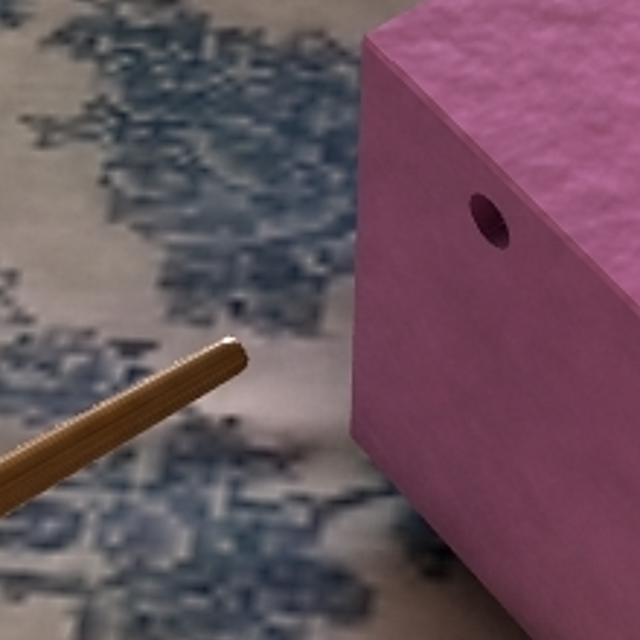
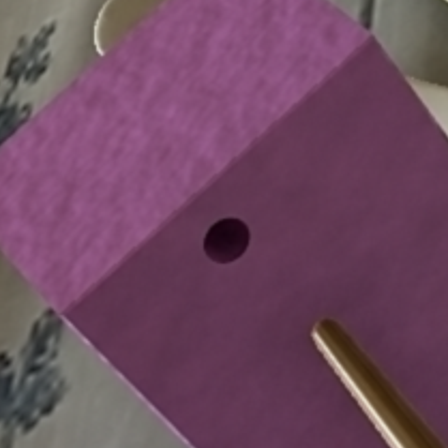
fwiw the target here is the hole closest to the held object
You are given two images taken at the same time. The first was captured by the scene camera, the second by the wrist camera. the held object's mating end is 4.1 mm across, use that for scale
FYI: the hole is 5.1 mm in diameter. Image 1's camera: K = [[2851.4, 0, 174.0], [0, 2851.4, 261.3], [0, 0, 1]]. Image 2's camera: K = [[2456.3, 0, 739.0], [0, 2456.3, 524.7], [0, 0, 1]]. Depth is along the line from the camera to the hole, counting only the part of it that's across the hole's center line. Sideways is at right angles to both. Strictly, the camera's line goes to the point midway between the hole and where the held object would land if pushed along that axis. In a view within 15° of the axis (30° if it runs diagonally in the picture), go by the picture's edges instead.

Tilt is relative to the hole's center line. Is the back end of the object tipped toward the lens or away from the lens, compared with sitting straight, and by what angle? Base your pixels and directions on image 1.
Away from the lens, 8°
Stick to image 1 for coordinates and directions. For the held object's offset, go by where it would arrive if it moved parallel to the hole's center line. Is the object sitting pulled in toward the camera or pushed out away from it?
Pulled in toward the camera, 2.7 mm.
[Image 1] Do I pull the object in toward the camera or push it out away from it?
Push it out away from the camera, 2.7 mm.
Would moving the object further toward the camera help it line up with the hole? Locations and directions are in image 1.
No
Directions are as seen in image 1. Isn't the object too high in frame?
Yes
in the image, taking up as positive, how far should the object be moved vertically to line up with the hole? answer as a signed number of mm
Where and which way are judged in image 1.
-1.3 mm
